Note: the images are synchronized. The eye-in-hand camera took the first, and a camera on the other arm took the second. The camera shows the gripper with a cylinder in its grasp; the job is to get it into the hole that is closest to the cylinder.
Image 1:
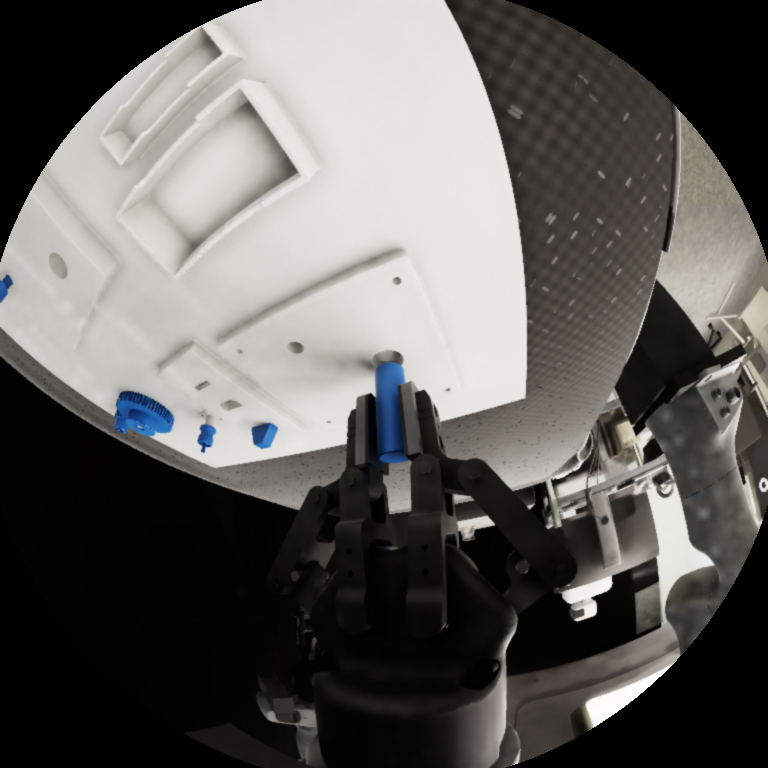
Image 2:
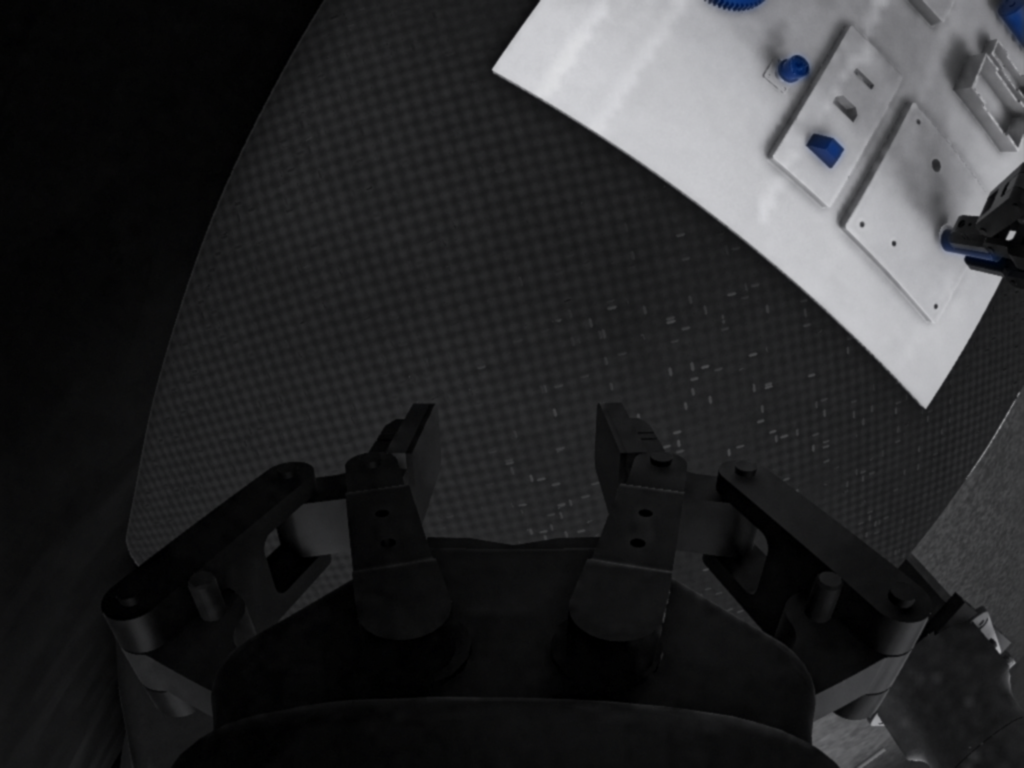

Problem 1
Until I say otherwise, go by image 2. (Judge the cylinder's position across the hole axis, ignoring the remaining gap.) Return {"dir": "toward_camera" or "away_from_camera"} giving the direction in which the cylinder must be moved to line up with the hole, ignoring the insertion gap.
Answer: {"dir": "away_from_camera"}

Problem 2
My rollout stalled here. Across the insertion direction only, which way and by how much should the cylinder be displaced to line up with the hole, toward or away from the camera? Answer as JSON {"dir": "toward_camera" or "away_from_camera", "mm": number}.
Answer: {"dir": "away_from_camera", "mm": 2.9}

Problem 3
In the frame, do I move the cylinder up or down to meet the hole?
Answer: up

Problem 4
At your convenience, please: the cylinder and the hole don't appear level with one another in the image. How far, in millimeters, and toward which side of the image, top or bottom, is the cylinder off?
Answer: Toward the bottom, 2.7 mm
